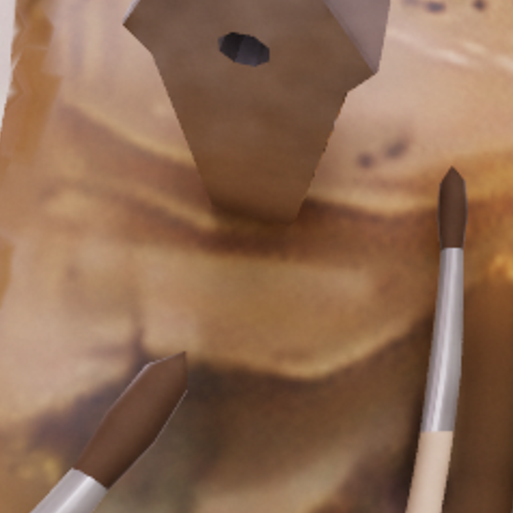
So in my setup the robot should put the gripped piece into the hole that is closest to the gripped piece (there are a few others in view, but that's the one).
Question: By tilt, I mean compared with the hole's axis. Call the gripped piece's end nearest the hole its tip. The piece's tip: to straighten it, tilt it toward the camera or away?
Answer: Toward, by 14°.
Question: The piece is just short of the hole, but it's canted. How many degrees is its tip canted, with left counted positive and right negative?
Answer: -10°
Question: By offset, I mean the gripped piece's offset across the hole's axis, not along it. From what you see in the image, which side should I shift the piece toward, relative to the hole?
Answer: The left
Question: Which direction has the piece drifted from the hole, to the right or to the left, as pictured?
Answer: It has drifted to the right.
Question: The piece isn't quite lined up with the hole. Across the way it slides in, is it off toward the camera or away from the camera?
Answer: away
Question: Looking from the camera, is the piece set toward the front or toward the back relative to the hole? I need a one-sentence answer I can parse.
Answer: It is set toward the back.
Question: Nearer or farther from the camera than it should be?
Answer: farther
